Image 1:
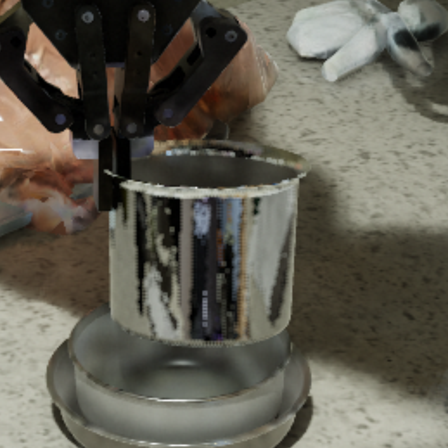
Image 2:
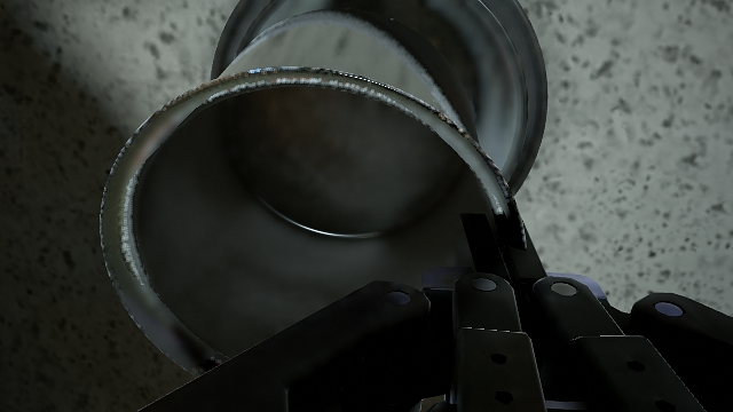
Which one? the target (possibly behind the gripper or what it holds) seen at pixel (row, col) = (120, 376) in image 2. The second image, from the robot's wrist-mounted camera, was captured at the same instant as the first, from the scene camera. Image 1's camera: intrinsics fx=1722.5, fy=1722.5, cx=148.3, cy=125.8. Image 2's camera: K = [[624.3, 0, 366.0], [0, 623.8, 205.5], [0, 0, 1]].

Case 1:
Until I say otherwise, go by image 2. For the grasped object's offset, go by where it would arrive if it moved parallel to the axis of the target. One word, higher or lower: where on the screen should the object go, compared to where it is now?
higher
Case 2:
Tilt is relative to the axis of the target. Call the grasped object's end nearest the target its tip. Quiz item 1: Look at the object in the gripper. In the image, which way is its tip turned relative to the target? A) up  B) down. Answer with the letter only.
A
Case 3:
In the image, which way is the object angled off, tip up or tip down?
Tip up
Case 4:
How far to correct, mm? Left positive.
-11 mm
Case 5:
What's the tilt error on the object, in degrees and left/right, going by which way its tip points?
3° right
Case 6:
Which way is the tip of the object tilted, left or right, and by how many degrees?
Right, 3 degrees
